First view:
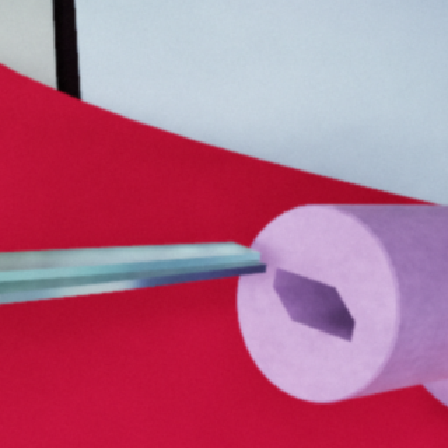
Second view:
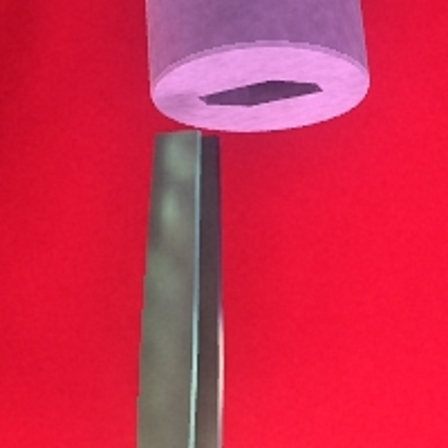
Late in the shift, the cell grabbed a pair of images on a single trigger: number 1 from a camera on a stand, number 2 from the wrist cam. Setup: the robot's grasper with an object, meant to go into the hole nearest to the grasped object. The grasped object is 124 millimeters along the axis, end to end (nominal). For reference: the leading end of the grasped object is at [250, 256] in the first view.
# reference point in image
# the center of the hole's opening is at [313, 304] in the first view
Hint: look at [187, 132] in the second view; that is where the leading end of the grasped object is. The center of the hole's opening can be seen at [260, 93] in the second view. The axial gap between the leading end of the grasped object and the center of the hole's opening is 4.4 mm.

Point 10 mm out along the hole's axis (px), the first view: [260, 309]
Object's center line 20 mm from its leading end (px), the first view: [112, 267]
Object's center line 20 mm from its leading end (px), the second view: [181, 316]
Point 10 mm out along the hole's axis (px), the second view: [267, 178]
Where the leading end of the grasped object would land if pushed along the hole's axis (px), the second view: [184, 95]
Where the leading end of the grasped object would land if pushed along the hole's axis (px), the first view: [273, 255]
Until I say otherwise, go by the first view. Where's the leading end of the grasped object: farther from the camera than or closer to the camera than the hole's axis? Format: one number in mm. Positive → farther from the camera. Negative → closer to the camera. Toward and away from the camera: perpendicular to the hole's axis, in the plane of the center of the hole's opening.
+5.3
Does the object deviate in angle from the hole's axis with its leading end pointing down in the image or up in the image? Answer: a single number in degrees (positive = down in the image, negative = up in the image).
-1.2
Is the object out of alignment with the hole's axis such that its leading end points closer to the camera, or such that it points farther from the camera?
Closer
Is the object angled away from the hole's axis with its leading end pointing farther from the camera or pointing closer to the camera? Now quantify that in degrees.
8.3 degrees closer
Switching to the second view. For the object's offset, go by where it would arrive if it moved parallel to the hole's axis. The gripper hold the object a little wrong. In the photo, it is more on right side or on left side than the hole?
Left side
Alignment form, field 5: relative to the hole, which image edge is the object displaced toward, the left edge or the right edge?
Left edge
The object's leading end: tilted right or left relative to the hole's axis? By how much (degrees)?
5.2 degrees right
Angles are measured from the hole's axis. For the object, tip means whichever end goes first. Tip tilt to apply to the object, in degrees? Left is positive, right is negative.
+5.2°
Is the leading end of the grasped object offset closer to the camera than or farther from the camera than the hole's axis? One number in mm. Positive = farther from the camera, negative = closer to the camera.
-0.7
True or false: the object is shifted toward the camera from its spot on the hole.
True
